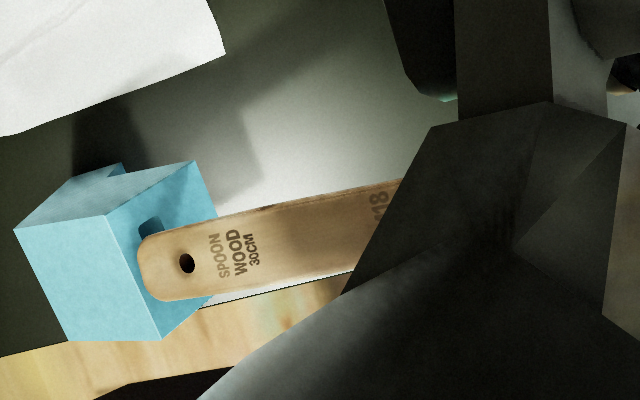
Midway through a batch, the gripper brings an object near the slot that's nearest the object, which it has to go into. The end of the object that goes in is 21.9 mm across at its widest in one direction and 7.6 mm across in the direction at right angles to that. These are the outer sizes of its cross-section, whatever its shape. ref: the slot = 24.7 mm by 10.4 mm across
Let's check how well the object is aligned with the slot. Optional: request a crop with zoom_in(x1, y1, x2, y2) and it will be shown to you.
zoom_in(80, 40, 440, 400)
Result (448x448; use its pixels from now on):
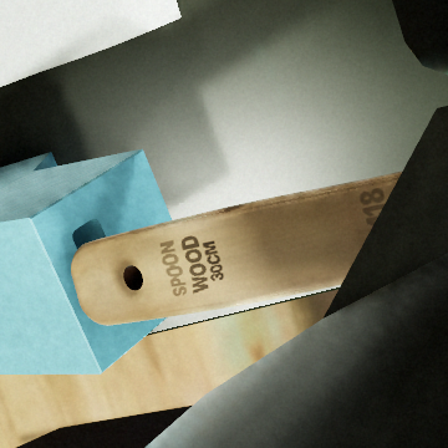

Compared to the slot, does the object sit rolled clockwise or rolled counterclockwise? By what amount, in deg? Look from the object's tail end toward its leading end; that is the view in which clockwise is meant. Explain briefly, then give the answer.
Across its leading end, its midline runs from (76, 261) to (89, 310)
Matched to the slot, that would run from (71, 263) to (94, 308)
So it's rolled about 14° clockwise
Answer: Clockwise, 14 degrees

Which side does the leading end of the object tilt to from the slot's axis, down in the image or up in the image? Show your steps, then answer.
Leading end at (82, 286)
50 mm back along its center line: (233, 255)
If it were straight, that would be at (231, 273)
The difference has a component of 18.2 px up in the image
At about 4.48 px/mm, that's 18.2 / 4.48 = 4.1 mm
Its tail end leans asin(4.1 / 50) = 5° that way, so its leading end points down in the image
Answer: Down

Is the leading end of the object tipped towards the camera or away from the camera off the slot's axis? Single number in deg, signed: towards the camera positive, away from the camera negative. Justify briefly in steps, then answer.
If it were straight, the object would be seen about 40° from end-on
It's seen about 42° from end-on
Its tail end leans 42 - 40 = 2° away from the camera, so its leading end points towards the camera
Answer: 2

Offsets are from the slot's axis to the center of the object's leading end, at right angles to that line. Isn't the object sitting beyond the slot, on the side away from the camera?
No

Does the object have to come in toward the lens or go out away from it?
out
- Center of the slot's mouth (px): (102, 266)
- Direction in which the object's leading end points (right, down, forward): [-0.81, 0.19, 0.56]
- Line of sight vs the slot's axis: 41 degrees
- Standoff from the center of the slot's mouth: 2.1 mm
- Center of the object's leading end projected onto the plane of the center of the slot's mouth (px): (77, 286)
